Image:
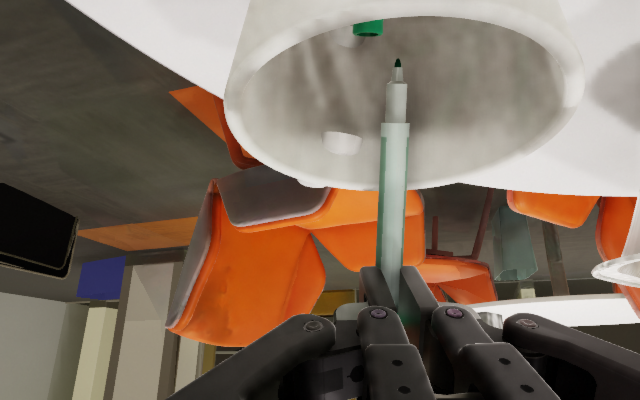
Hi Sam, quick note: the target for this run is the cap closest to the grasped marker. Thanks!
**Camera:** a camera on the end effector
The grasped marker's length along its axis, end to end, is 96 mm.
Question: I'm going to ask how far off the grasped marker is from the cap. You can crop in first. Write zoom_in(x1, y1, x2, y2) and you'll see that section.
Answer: zoom_in(330, 10, 490, 170)
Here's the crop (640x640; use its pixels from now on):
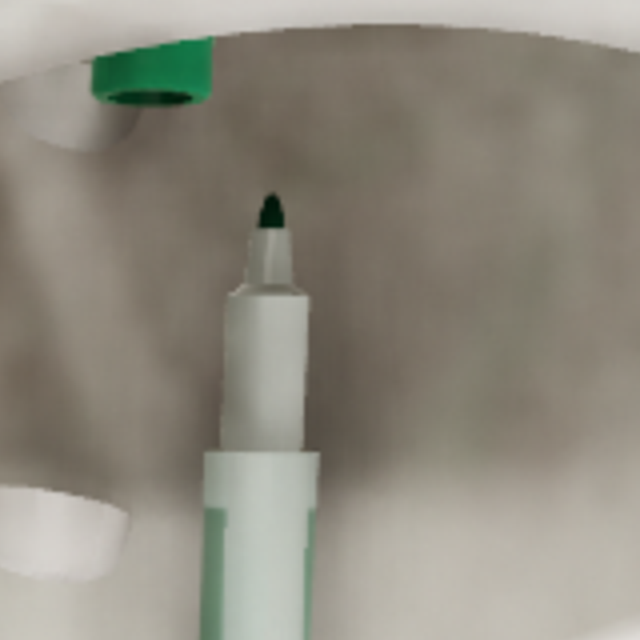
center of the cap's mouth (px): (150, 98)
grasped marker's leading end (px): (272, 193)
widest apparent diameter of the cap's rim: 86 px
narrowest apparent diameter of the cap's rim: 14 px
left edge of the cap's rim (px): (107, 98)
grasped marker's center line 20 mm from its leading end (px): (262, 433)
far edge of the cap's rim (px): (151, 105)
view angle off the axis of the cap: 81.3°
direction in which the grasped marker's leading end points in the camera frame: [0.01, -0.98, -0.21]
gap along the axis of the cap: 7.4 mm
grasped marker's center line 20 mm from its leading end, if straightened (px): (258, 433)
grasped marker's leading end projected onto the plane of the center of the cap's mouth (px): (277, 101)
